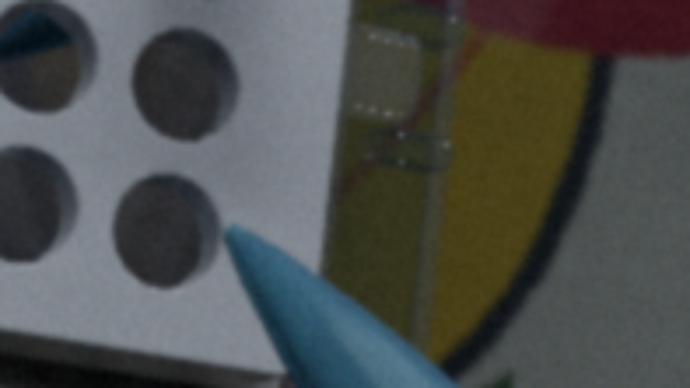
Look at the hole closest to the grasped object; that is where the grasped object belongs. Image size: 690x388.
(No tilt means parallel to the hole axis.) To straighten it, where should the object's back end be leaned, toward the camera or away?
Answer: It should be leaned away from the camera.
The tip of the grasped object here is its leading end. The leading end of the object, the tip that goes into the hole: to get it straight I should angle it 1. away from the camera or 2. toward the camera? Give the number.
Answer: 2
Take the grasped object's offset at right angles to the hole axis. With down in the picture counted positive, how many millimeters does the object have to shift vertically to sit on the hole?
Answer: -1.5 mm
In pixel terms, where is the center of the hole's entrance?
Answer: (167, 232)
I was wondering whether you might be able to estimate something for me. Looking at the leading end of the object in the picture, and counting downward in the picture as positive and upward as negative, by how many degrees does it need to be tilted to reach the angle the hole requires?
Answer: +16°
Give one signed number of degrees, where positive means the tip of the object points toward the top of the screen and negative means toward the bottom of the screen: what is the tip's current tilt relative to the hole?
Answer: 16
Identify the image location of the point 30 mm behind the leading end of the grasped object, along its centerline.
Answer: (346, 364)
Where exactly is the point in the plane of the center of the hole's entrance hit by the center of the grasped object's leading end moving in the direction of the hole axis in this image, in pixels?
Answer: (166, 255)
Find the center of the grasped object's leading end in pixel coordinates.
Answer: (234, 235)
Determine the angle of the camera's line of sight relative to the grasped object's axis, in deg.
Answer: 18°
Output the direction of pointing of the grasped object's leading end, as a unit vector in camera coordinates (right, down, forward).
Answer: [-0.18, -0.21, 0.96]
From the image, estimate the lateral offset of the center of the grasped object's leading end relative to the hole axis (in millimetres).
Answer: 1.6 mm
